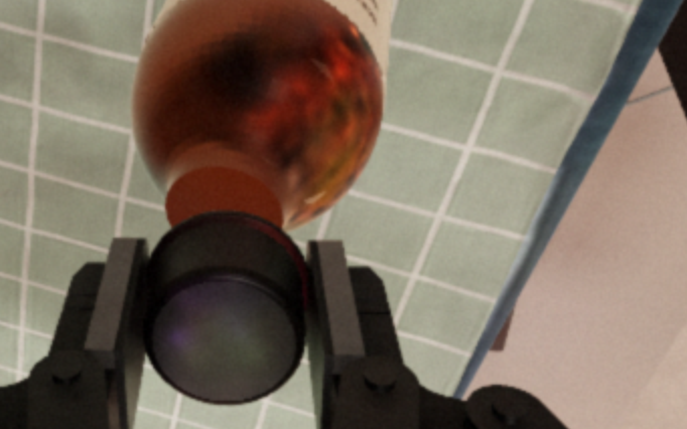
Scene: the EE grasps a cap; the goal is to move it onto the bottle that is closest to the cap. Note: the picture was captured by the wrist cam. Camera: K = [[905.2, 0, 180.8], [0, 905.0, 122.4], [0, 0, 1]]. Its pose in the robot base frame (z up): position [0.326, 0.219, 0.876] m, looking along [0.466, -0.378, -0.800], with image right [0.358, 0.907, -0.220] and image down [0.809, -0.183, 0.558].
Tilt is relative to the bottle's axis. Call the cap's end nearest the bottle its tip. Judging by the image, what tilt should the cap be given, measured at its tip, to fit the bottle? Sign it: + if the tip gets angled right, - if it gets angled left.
5°

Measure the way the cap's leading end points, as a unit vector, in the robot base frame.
[0.16, -0.21, -0.96]

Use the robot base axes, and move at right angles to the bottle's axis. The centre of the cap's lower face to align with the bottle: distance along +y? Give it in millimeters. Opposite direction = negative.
-2.5

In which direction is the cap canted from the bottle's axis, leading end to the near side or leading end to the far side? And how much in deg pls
far side, 14°

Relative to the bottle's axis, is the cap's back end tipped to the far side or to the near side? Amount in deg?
near side, 14°

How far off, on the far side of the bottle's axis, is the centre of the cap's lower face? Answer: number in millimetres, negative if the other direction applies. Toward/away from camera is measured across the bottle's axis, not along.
2.7

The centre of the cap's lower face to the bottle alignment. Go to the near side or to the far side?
near side

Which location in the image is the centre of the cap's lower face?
[227, 282]

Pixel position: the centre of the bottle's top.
[223, 214]

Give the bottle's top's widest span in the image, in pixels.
120 px

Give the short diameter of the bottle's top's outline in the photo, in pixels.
90 px

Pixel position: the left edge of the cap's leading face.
[147, 263]

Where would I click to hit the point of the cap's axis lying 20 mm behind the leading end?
[223, 339]

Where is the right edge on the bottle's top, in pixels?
[282, 231]

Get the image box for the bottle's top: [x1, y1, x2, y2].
[164, 166, 283, 260]

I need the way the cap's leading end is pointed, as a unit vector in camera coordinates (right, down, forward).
[0.08, -0.37, 0.93]

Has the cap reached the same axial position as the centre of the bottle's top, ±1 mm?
no

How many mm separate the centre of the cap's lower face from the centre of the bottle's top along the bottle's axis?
16.7 mm

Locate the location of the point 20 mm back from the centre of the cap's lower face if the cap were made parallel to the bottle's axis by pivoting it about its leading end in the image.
[208, 356]

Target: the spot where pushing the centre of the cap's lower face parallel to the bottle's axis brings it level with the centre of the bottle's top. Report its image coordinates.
[241, 229]
